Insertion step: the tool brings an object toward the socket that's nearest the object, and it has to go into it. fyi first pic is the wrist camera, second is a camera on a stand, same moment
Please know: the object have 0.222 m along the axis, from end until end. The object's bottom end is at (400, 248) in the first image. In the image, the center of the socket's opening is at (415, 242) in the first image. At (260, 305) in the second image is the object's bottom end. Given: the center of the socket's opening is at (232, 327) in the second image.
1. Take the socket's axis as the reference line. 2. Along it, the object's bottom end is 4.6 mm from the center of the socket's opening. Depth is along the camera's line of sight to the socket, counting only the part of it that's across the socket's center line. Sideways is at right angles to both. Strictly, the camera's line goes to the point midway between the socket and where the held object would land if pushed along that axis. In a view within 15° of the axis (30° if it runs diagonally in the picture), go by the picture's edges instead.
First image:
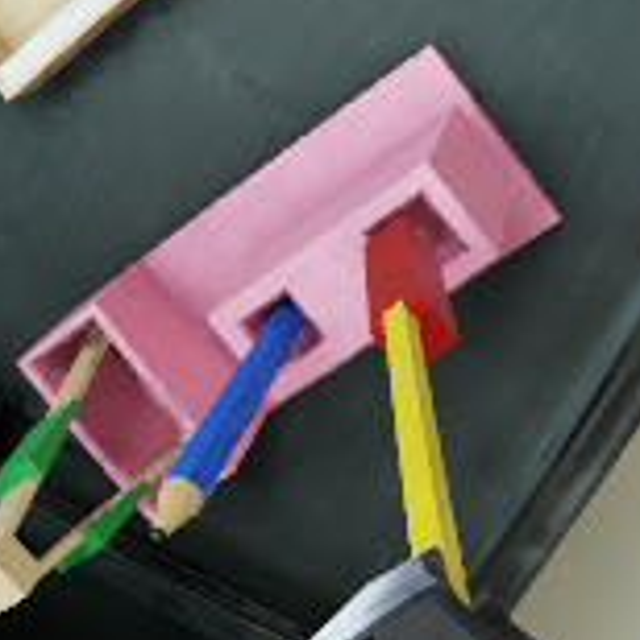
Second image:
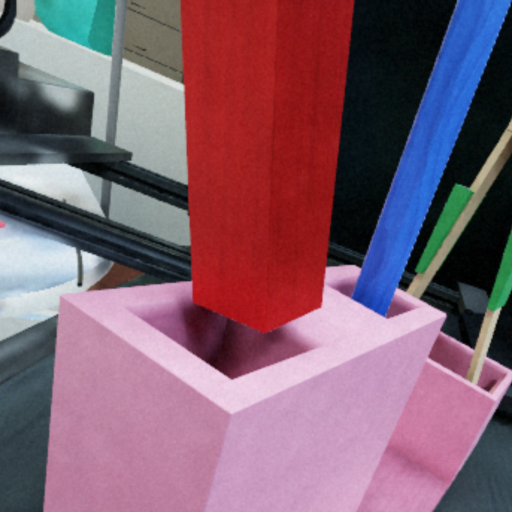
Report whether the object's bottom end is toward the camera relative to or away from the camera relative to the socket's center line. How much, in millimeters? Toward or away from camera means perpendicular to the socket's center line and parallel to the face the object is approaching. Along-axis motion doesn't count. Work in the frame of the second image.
away, 1.4 mm
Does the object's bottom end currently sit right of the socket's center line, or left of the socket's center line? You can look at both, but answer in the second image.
right
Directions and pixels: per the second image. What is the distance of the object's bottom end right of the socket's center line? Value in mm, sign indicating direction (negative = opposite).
3.4
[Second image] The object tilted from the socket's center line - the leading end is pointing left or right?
right
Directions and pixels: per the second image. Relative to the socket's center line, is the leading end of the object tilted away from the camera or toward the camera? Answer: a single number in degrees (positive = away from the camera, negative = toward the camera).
1
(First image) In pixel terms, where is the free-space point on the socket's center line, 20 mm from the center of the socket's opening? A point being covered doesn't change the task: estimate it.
(405, 265)
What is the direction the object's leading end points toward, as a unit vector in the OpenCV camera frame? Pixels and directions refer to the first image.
[-0.14, -0.28, 0.95]
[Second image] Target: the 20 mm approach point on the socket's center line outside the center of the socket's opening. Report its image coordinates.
(261, 213)
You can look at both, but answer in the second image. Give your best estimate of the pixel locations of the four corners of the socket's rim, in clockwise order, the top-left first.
(126, 306), (233, 291), (320, 344), (231, 377)
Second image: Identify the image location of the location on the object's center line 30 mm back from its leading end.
(267, 109)
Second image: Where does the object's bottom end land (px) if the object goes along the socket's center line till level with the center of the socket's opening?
(254, 329)
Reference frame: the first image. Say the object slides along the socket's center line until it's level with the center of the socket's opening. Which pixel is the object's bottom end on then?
(402, 243)
